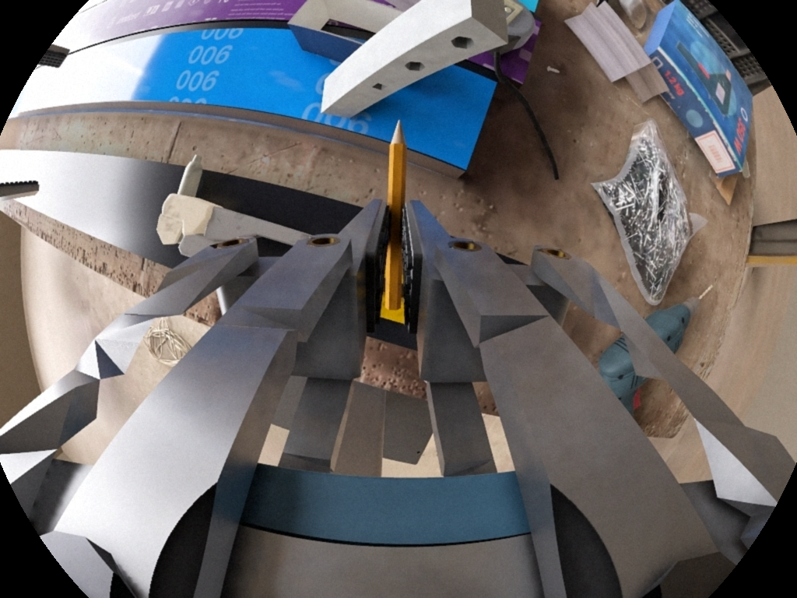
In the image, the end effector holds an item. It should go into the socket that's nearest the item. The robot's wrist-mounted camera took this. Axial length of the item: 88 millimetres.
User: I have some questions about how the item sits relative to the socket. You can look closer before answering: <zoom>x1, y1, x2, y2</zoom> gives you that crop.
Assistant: <zoom>300, 0, 480, 180</zoom>
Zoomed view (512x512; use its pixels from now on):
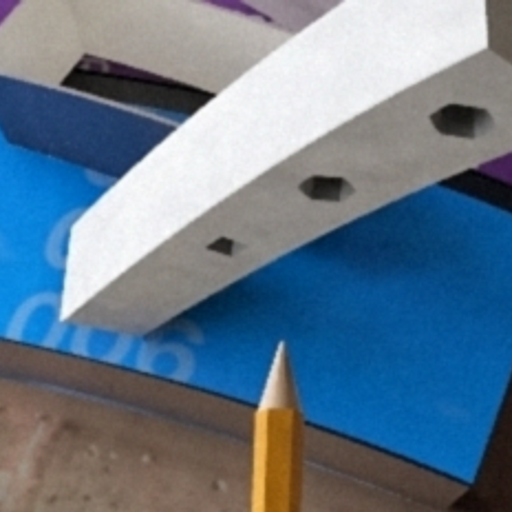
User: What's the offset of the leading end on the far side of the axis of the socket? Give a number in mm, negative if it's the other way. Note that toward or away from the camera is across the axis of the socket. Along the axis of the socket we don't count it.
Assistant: -9.6
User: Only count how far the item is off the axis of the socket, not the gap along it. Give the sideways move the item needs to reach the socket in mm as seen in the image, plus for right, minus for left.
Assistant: +5.8 mm
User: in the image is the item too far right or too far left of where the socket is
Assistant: too far left
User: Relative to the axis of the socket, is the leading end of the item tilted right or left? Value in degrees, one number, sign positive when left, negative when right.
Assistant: 1
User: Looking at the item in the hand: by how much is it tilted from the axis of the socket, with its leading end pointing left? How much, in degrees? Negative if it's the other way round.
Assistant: 1
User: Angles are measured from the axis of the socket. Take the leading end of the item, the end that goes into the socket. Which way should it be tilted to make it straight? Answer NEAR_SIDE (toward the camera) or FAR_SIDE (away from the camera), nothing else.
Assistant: FAR_SIDE
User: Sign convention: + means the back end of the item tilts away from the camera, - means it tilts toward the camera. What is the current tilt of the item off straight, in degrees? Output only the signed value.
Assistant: +5
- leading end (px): (282, 341)
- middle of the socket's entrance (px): (327, 188)
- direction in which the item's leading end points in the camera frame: [0.03, -0.95, -0.32]
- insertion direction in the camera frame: [0.05, -0.97, -0.23]
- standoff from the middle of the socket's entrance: 35.7 mm
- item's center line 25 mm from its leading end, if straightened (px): (274, 490)
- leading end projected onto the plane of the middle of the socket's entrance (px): (294, 159)
